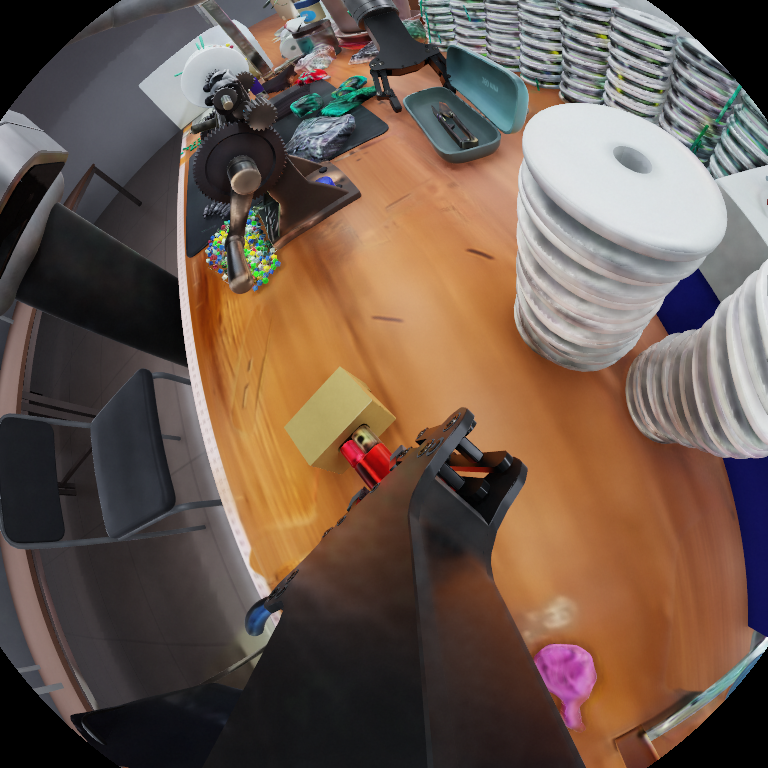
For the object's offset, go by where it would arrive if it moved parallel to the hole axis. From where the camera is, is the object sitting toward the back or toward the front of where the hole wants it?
front

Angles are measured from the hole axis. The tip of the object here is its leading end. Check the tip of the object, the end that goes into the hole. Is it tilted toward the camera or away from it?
Away from it

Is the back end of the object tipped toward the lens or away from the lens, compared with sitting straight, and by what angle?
Toward the lens, 7°

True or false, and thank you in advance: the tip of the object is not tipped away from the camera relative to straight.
False
